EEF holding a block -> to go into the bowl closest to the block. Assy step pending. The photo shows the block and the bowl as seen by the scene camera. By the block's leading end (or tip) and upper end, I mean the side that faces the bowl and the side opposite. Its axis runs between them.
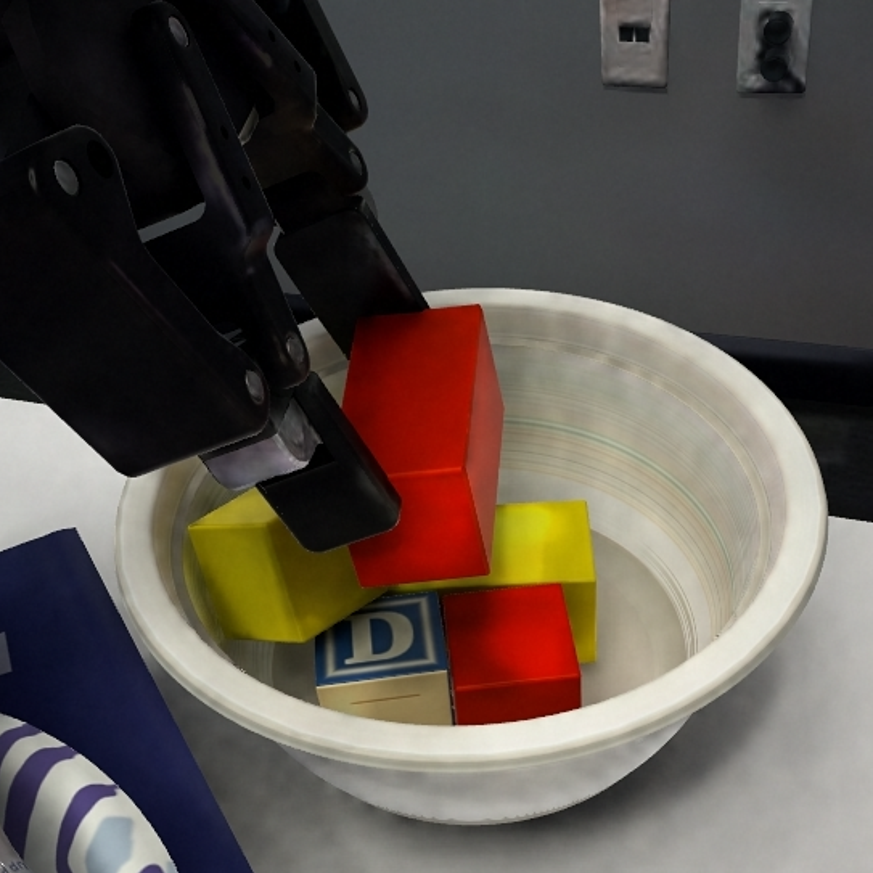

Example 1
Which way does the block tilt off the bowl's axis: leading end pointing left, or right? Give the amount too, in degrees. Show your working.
Leading end at [437, 492]
20 mm back along its center line: [421, 421]
If it were straight, that would be at [430, 421]
The difference has a component of 9.0 px left
At about 4.75 px/mm, that's 9.0 / 4.75 = 1.9 mm
Its upper end leans asin(1.9 / 20) = 5° that way, so its leading end points right
So: 5° right
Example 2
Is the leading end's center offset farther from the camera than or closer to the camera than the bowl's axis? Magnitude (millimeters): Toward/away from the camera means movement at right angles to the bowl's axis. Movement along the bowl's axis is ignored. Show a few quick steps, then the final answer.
Leading end at [437, 492], bowl at [467, 480]
Gap along the axis ≈ 2.8 mm
Pushed straight in, it lands at [438, 502]
Its miss has a component of 18.8 px closer to the camera
Scale that way ≈ 2.96 px/mm
Offset = 18.8 / 2.96 = 6.4 mm
So: 6.4 mm closer
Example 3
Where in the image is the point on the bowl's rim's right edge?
[778, 455]
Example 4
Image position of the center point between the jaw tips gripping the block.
[390, 445]
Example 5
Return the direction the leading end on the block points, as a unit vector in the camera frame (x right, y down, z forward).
[0.16, 0.78, 0.60]
